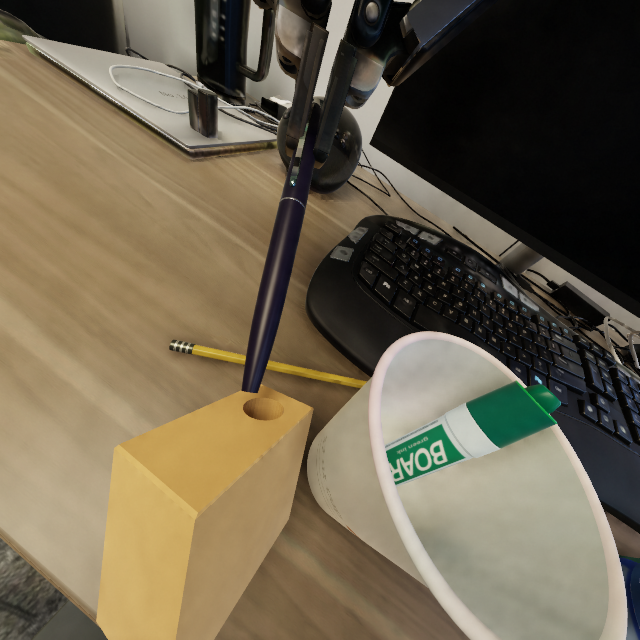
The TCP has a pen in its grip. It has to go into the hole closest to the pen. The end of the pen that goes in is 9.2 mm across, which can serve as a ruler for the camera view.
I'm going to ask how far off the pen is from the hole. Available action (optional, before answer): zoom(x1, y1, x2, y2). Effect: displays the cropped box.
zoom(140, 270, 340, 470)
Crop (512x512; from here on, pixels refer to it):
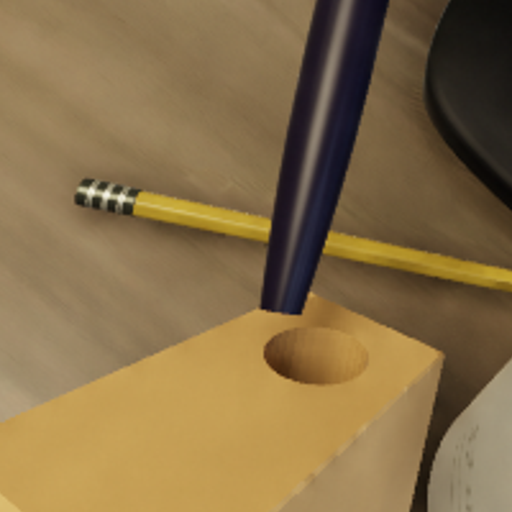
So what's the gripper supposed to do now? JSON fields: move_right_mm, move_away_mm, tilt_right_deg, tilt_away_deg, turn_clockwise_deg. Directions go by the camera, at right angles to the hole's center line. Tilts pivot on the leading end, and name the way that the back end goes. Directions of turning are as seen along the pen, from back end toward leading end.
{"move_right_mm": 5.5, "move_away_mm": 4.0, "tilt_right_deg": -2, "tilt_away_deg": -23, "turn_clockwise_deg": 0}
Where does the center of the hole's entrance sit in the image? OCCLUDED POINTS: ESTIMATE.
(317, 353)
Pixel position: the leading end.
(280, 311)
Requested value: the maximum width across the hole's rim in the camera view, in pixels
105 px
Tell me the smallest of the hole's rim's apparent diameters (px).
58 px
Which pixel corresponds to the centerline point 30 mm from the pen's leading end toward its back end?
(333, 84)
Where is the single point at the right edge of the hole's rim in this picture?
(369, 358)
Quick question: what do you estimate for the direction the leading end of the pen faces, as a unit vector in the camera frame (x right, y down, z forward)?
[-0.15, 0.95, -0.28]
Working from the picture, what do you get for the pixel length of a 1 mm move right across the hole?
7.7
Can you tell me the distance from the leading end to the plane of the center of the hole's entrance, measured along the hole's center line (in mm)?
7 mm
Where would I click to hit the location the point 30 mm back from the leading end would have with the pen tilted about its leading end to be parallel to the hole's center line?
(325, 70)
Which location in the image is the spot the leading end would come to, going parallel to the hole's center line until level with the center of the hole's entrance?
(270, 367)
